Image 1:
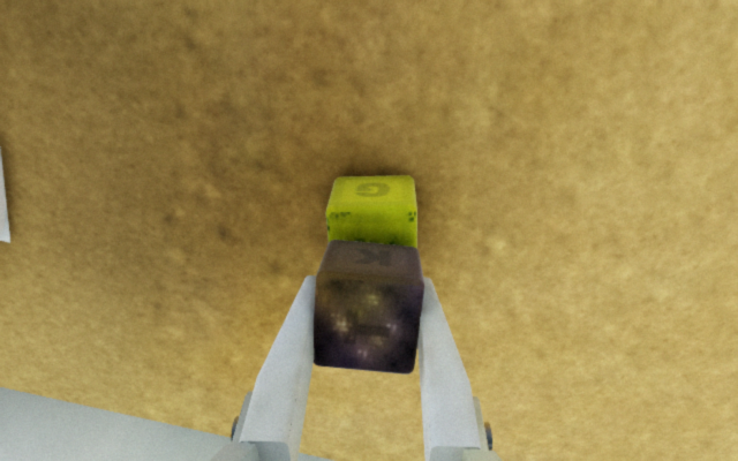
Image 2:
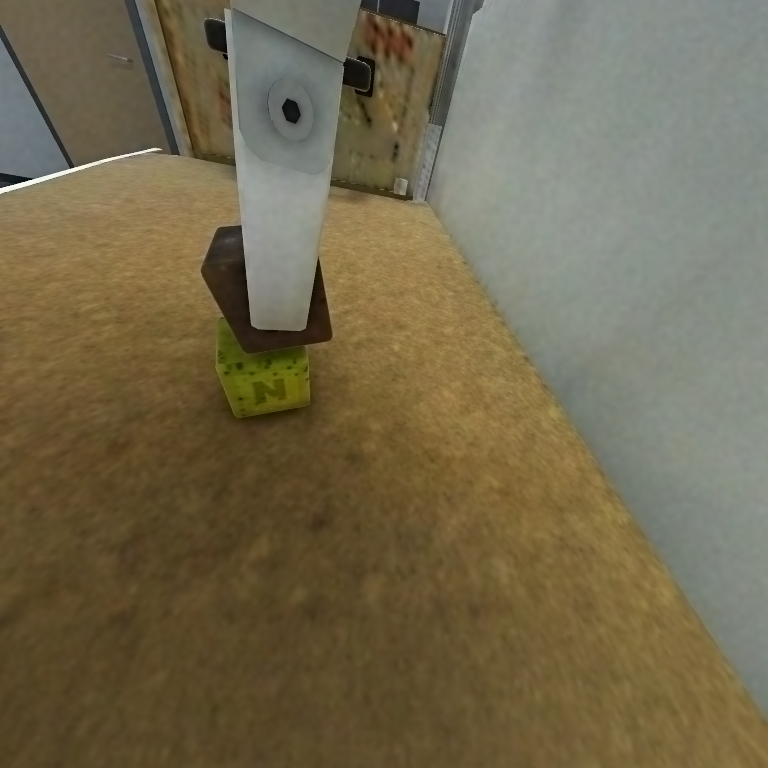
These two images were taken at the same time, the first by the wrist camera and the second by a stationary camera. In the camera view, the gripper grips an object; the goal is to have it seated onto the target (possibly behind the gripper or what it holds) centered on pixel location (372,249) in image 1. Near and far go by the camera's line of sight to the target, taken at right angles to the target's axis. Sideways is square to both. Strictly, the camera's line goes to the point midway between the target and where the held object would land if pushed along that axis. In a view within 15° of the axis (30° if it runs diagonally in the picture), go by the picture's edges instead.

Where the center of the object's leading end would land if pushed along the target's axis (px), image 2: (290, 334)

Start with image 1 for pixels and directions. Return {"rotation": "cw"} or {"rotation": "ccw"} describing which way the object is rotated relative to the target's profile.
{"rotation": "cw"}

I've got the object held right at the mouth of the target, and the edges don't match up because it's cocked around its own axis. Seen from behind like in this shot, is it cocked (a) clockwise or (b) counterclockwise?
a
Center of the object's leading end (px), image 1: (370, 282)
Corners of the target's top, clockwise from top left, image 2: (217, 315), (294, 311), (307, 355), (215, 365)
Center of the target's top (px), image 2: (260, 334)
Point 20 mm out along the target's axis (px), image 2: (252, 294)
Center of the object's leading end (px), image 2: (289, 324)
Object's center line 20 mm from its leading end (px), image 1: (368, 304)

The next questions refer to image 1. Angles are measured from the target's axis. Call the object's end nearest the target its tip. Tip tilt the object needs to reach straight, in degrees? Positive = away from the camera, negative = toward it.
-10°

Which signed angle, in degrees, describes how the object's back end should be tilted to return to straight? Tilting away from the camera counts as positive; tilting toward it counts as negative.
+10°
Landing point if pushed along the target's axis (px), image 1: (370, 275)

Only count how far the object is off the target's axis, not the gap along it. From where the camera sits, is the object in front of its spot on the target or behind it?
behind

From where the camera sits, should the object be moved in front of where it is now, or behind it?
in front
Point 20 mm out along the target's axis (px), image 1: (370, 276)

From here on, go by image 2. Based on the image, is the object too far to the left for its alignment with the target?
No

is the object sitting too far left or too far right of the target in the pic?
too far right
